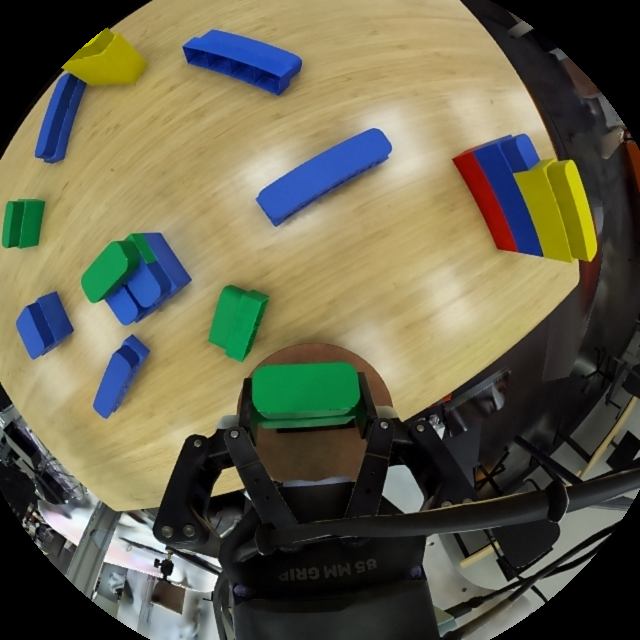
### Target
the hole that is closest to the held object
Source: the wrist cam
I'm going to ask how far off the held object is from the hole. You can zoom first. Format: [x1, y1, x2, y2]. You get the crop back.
[230, 290, 440, 500]
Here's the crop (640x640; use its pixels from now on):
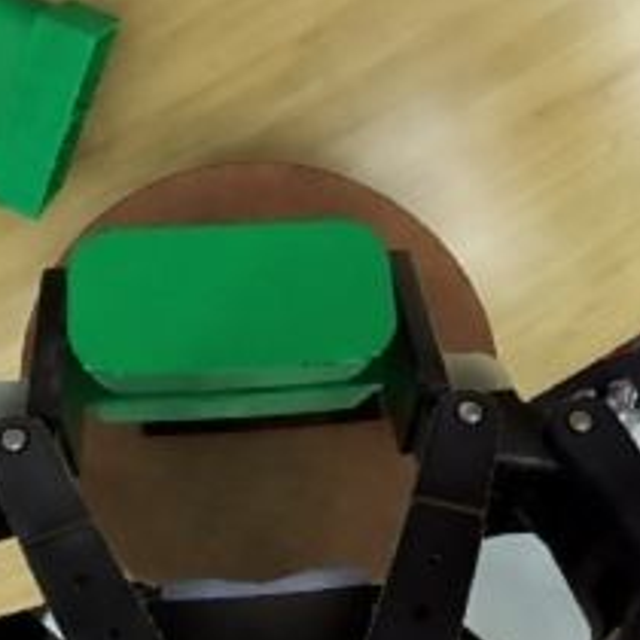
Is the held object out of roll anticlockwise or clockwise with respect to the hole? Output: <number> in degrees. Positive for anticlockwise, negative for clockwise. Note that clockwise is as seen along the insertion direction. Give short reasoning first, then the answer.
Across its leading end, its midline runs from [100, 361] to [348, 348]
Matched to the hole, that would run from [100, 361] to [348, 348]
So it's rolled about 0°
Answer: 0
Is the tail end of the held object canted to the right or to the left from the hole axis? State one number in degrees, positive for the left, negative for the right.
-1
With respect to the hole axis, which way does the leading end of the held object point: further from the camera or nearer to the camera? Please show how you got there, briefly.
If it were straight, the held object would be seen about 17° from end-on
It's seen about 11° from end-on
Its tail end leans 17 - 11 = 6° nearer to the camera, so its leading end points further from the camera
Answer: further
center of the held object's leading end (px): [225, 357]
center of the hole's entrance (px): [263, 367]
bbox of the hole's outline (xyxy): [134, 298, 397, 436]
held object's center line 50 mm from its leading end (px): [230, 307]
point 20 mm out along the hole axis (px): [267, 343]
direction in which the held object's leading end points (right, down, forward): [-0.08, 0.52, 0.85]
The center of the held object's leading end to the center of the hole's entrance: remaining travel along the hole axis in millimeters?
Can't tell exactly from this far: roughly 0 to 14 mm. A closer look would settle it.
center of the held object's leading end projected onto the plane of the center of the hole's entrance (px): [225, 363]
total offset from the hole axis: 9.9 mm
